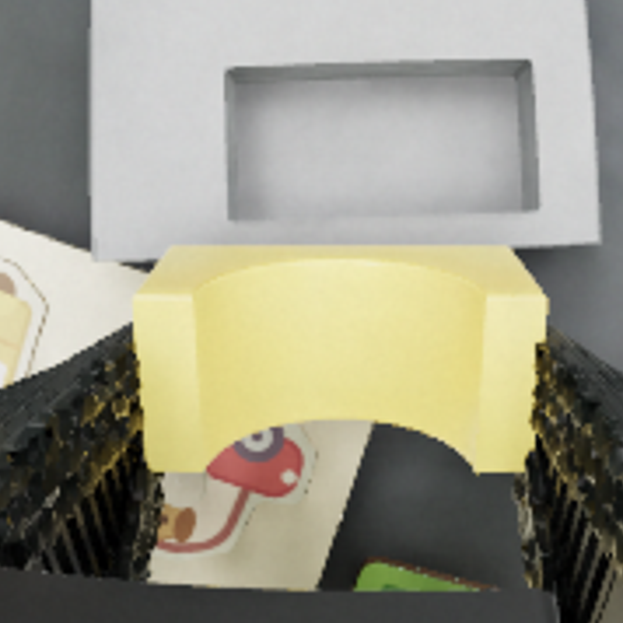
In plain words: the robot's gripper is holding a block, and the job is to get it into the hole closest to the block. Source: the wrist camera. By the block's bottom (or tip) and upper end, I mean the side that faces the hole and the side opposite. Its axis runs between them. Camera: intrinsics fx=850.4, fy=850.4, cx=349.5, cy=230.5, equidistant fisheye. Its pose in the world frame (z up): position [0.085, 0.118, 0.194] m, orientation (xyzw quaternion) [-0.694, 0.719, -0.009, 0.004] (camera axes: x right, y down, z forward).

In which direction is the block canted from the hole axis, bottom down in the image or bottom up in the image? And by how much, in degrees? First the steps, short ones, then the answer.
Bottom at (339, 324)
20 mm back along its center line: (339, 369)
If it were straight, that would be at (338, 336)
The difference has a component of 33.3 px down in the image
At about 6.61 px/mm, that's 33.3 / 6.61 = 5.0 mm
Its upper end leans asin(5.0 / 20) = 14° that way, so its bottom points up in the image
Answer: Up, 14 degrees

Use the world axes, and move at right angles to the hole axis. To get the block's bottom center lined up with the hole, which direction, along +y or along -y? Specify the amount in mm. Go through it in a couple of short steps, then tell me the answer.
Move right ≈ 7.9 mm, along [-0.04, -1.00, 0.00]
Move down in the image ≈ -33.6 mm, along [-1.00, 0.04, 0.00]
y: 7.9 × -1.0 + -33.6 × 0.04 = -9.2 mm
Answer: -y, 9.2 mm

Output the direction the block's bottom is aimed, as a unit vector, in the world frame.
[0.25, 0.00, -0.97]

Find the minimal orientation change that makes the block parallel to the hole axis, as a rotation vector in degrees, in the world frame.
[0, 15, 0]

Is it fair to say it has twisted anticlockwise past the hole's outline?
No

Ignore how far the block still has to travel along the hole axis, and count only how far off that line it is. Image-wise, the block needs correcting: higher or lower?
Higher

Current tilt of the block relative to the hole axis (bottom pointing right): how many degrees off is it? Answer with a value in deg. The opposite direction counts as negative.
0

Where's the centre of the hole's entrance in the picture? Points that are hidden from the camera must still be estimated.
(382, 138)

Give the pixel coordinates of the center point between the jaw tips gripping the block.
(341, 344)

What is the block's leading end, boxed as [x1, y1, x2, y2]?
[169, 244, 510, 398]

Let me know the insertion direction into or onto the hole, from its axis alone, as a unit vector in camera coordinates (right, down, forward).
[-0.01, 0.02, 1.00]

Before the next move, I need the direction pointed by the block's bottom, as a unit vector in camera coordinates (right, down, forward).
[-0.01, -0.23, 0.97]

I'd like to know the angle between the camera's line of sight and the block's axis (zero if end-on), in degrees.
20 degrees

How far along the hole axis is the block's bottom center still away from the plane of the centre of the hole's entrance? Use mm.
Can't tell exactly from nearly end-on: about 6 to 23 mm. A look from the side would help.

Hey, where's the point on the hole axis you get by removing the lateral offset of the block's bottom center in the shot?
(385, 130)

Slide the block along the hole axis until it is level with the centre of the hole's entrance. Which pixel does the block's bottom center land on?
(340, 319)
